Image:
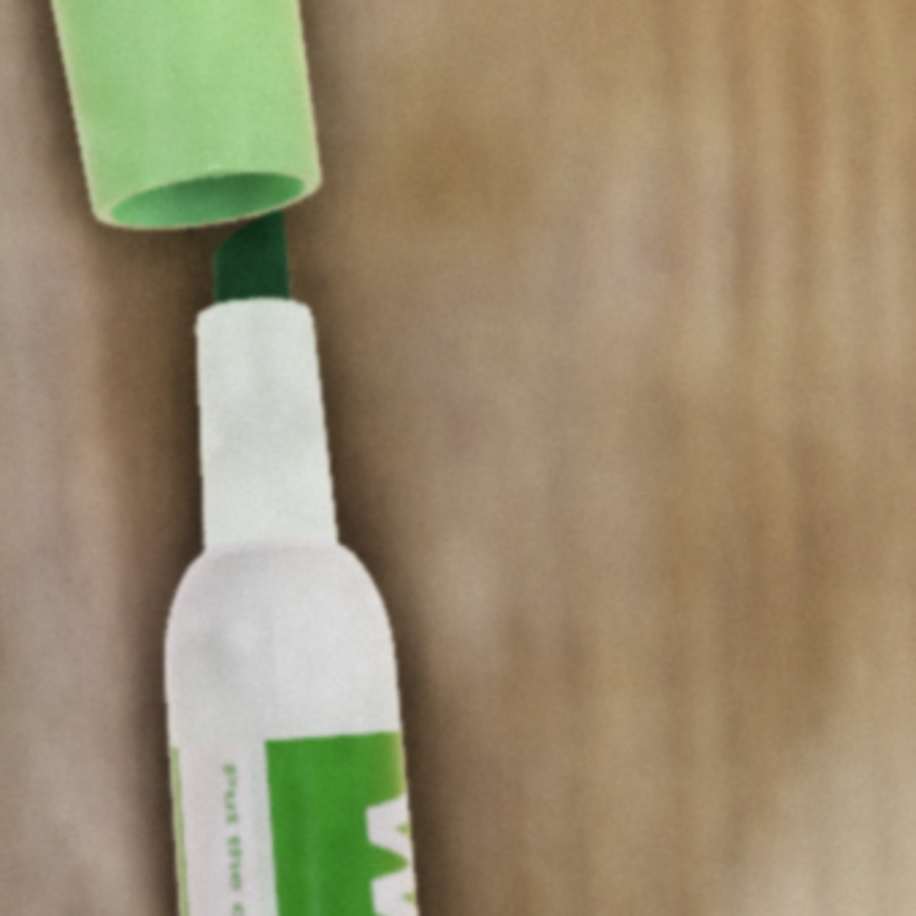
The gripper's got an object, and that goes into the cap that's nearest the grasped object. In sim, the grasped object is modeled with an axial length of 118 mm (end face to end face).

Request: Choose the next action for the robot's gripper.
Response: Swing the object's tail end 5° right, pivoting on its leading end. Shift the object 3 mm left and 2 mm towards the camera. Then guide it straight in.
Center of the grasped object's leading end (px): (259, 211)
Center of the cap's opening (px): (208, 200)
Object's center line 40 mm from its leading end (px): (302, 790)
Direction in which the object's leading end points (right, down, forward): [-0.07, -1.00, -0.06]

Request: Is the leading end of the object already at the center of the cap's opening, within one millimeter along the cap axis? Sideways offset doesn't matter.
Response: Yes
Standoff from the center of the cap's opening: 1 mm
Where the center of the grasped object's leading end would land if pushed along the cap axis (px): (257, 198)
